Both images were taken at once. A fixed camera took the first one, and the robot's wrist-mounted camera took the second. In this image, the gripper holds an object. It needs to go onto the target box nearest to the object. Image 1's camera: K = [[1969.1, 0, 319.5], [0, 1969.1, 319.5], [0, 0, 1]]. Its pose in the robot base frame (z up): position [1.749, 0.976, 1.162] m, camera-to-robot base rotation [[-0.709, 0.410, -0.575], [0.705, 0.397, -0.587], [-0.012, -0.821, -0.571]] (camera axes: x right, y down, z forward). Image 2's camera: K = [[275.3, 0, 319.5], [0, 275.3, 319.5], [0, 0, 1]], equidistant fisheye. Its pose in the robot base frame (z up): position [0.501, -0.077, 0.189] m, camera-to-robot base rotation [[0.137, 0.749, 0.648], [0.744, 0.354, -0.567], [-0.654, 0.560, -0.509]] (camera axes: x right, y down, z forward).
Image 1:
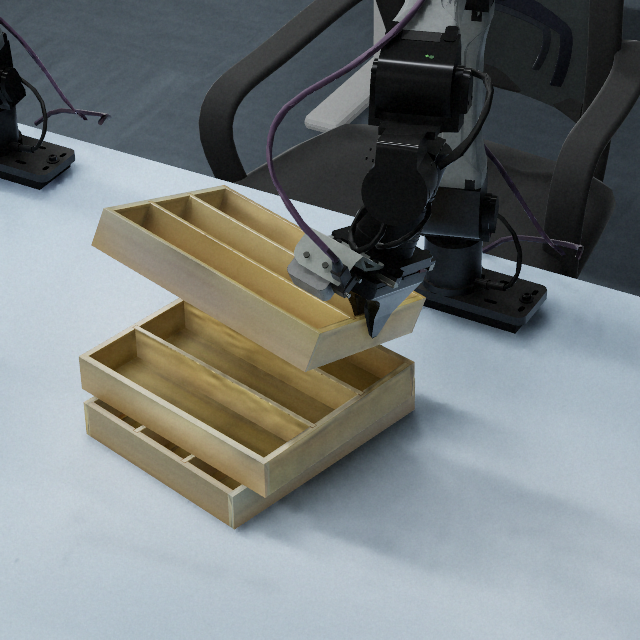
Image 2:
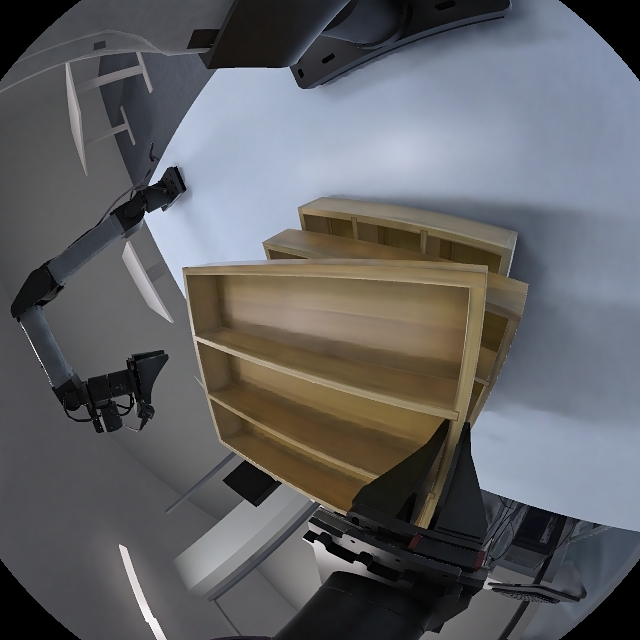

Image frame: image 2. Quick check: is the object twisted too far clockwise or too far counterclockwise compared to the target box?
counterclockwise
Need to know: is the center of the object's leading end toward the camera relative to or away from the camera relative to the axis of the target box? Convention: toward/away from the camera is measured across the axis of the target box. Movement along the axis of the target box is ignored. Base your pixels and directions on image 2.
toward
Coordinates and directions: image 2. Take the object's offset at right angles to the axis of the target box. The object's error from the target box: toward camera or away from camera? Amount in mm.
Toward camera, 15.7 mm.
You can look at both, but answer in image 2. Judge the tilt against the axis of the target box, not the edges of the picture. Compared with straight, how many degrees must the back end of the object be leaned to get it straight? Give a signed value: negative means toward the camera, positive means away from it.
+23.0°
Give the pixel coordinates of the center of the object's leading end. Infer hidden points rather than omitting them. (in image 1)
(255, 290)
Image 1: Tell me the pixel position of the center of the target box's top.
(246, 359)
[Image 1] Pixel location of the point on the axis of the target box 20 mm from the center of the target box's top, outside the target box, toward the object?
(245, 342)
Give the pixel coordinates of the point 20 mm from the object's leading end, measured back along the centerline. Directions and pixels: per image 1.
(261, 271)
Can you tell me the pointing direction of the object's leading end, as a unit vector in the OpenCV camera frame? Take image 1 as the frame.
[-0.34, 0.87, 0.36]
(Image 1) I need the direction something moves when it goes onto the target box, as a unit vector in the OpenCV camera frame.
[0.01, 0.82, 0.57]
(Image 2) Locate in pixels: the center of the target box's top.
(366, 356)
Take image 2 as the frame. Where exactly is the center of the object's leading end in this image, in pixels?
(314, 384)
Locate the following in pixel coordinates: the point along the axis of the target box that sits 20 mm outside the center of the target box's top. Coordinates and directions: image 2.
(355, 368)
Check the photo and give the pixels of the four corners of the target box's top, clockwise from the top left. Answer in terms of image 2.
(261, 241), (523, 313), (456, 455), (302, 370)
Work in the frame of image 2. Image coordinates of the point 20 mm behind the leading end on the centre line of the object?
(300, 394)
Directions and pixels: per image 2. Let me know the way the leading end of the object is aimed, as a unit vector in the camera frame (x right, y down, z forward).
[0.58, -0.26, 0.77]
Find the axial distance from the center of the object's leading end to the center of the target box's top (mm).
67.0
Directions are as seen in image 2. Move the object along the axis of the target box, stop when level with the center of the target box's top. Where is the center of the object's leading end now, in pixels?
(360, 338)
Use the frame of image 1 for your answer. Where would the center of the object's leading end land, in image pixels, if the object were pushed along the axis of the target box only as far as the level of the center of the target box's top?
(257, 346)
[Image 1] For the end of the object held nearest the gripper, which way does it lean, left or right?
right
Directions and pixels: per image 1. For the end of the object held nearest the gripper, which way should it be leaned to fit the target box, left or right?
left
